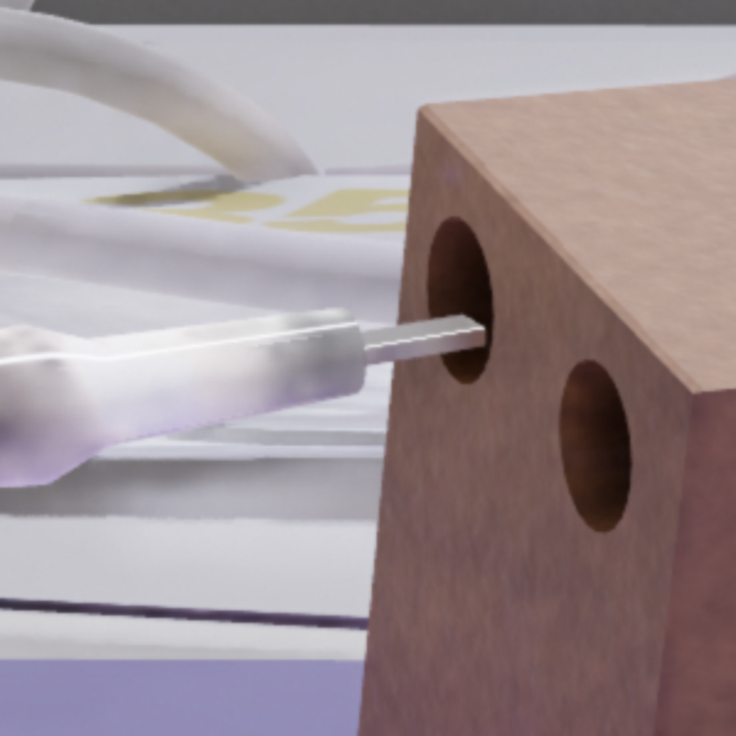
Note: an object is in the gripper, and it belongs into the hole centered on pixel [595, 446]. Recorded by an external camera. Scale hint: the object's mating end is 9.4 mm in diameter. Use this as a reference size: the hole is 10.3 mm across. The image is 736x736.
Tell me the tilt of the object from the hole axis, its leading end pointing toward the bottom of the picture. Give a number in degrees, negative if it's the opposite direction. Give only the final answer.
-4
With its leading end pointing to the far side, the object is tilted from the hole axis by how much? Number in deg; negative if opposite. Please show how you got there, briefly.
If it were straight, the object would be seen about 67° from end-on
It's seen about 65° from end-on
Its back end leans 67 - 65 = 2° to the near side, so its leading end points to the far side
=> 2
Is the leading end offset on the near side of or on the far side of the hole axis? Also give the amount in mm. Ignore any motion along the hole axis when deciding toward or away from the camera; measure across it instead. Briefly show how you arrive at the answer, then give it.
Leading end at (475, 329), hole at (595, 446)
Gap along the axis ≈ 4.8 mm
Pushed straight in, it lands at (549, 322)
Its miss has a component of 33.6 px to the far side
Scale that way ≈ 6.76 px/mm
Offset = 33.6 / 6.76 = 5.0 mm
=> 5.0 mm to the far side
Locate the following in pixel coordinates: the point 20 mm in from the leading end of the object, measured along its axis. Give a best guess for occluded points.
(167, 381)
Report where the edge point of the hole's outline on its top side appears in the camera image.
(586, 358)
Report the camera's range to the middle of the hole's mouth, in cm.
43.2 cm
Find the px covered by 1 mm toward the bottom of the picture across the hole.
17.0
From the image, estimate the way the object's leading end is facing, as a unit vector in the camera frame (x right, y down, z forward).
[0.90, -0.16, 0.41]
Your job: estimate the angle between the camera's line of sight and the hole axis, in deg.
66
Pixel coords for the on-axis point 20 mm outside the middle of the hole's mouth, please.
(280, 478)
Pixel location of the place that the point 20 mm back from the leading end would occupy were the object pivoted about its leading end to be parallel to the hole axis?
(159, 360)
